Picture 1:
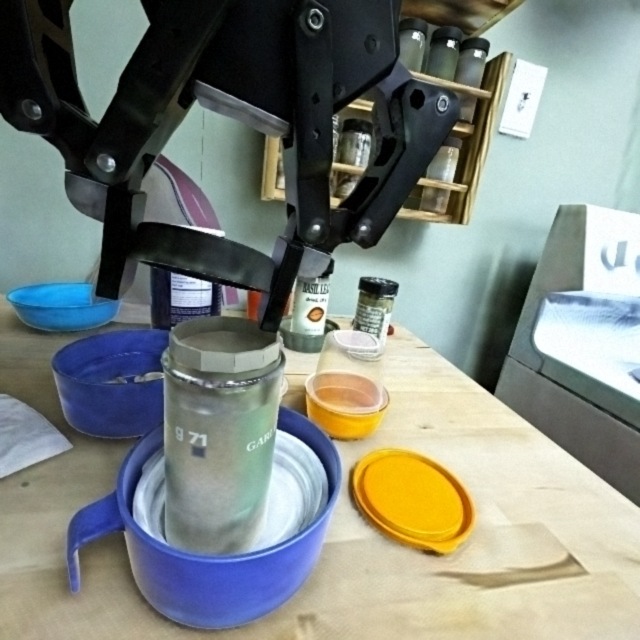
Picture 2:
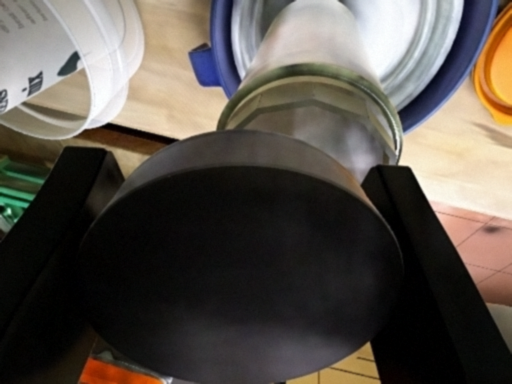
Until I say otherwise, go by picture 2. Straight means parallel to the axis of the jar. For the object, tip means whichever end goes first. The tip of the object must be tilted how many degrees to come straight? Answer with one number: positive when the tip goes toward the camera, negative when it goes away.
+15°
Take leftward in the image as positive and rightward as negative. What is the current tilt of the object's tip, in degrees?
11°
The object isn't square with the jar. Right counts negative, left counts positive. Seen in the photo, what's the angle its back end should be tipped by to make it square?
11°
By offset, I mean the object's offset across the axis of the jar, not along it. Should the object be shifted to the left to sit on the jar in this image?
No
